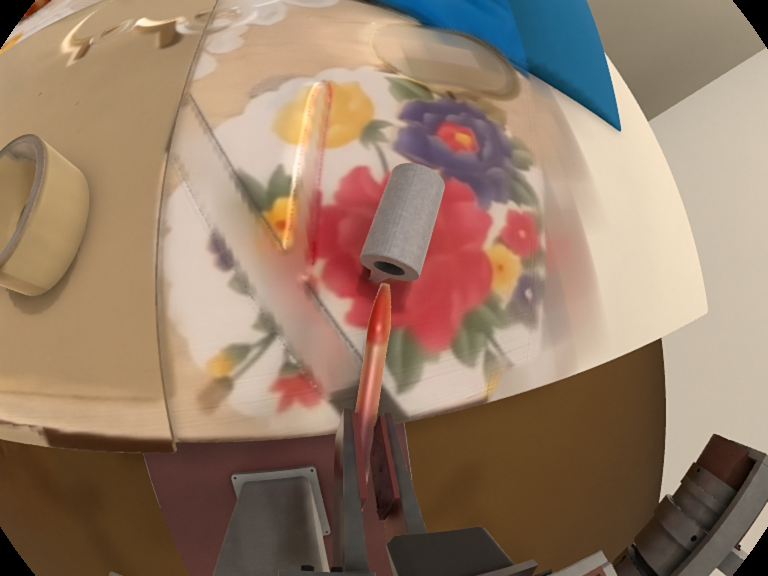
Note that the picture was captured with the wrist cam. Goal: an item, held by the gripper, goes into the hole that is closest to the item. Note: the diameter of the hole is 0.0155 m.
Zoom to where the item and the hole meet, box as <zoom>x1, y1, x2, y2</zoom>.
<zoom>320, 230, 450, 360</zoom>
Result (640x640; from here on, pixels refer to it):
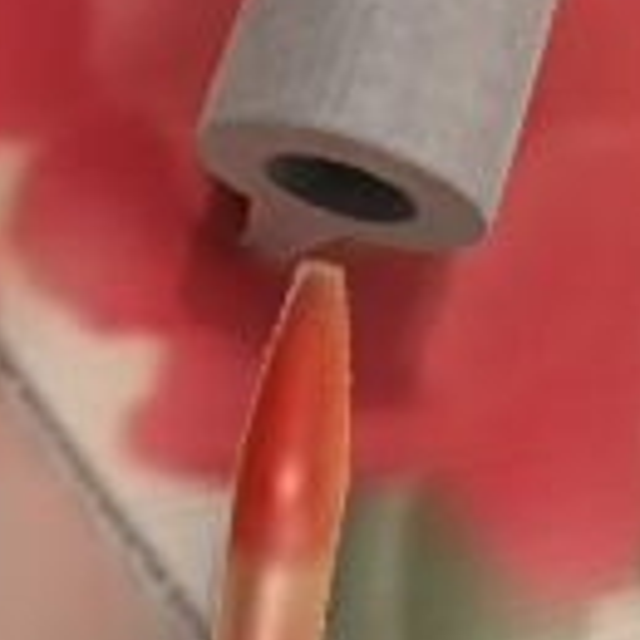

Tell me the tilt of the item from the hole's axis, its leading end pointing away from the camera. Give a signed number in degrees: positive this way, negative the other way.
-1

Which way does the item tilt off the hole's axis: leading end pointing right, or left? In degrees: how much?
Left, 9°

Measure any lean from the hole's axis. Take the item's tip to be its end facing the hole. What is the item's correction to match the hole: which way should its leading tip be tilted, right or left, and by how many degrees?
Right, 9 degrees

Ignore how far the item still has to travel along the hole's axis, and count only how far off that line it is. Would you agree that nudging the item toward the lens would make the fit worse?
No

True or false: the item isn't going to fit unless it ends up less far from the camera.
True

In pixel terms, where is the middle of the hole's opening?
(340, 189)

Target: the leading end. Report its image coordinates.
(322, 268)

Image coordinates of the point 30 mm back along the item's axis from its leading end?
(276, 576)

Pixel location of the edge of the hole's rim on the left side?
(261, 164)

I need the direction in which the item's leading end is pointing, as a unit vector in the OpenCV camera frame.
[0.14, -0.96, 0.23]

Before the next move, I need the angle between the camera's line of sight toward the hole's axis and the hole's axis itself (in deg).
72°

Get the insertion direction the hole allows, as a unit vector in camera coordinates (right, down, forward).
[0.30, -0.92, 0.25]

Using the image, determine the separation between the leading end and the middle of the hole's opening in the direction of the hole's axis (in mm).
7 mm

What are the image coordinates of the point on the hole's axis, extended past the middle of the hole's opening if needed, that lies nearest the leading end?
(319, 254)

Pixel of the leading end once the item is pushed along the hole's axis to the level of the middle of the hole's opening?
(342, 205)
